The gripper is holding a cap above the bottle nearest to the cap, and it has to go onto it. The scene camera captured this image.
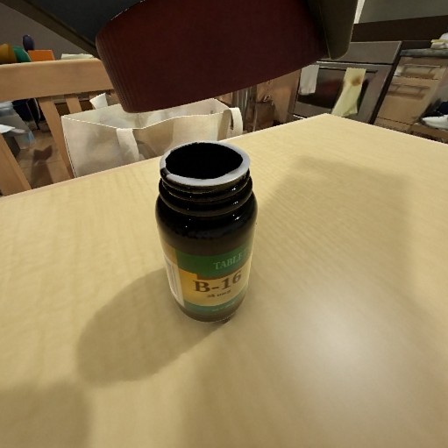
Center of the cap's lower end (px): (219, 78)
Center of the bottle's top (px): (205, 158)
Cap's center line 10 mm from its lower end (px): (206, 22)
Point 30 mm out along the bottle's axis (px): (202, 77)

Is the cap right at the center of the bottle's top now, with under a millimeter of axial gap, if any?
No
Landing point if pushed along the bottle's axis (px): (218, 198)

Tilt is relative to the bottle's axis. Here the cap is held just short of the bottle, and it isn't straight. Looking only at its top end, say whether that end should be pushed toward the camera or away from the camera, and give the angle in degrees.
Toward the camera, 2°

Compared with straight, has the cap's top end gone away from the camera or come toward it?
Away

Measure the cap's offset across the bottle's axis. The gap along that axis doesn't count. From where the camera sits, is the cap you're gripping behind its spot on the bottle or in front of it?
In front

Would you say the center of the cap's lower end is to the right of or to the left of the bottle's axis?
Right

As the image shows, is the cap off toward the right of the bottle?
Yes

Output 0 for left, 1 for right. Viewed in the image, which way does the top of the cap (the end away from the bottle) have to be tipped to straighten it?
1

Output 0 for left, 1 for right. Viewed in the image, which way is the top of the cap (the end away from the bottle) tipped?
0
